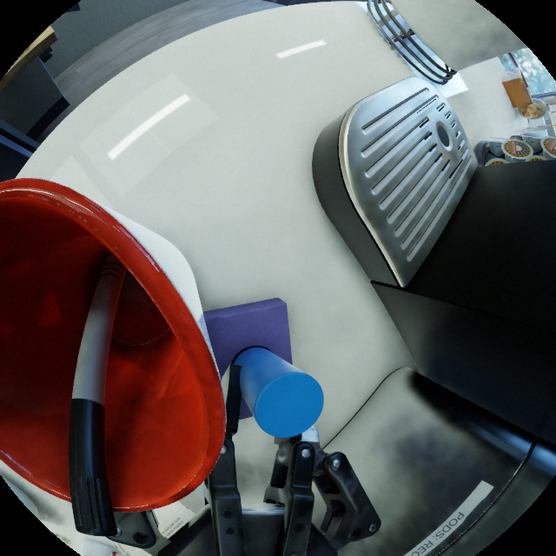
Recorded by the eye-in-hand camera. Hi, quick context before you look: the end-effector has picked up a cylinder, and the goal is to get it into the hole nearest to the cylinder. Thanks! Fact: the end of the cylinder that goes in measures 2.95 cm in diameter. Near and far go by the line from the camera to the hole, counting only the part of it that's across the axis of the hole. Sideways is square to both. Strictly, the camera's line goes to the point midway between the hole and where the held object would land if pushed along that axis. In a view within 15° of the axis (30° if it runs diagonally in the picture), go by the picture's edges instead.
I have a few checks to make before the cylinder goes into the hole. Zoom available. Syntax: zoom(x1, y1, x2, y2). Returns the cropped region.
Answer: zoom(160, 260, 350, 450)
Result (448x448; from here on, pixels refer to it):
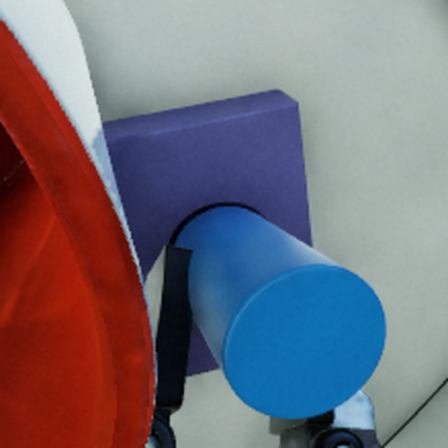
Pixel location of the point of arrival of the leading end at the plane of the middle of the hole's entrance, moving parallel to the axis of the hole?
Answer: x=222, y=251
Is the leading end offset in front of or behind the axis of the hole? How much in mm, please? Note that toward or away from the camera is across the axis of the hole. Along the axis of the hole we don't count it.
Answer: 0.3 mm in front
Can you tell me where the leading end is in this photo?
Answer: x=226, y=259
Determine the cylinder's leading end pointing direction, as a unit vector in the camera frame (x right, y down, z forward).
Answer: [-0.31, 0.11, 0.94]
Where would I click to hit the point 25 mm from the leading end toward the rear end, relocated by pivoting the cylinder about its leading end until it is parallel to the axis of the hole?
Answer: x=255, y=312
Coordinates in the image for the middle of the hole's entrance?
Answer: x=222, y=252
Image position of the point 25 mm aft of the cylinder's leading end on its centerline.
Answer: x=252, y=288
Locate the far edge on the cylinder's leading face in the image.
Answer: x=251, y=303
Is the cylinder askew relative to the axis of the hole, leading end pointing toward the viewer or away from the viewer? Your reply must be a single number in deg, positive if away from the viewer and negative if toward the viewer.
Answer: +14.1
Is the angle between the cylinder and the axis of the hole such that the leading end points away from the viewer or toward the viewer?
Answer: Away
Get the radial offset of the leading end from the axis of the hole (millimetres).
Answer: 0.3
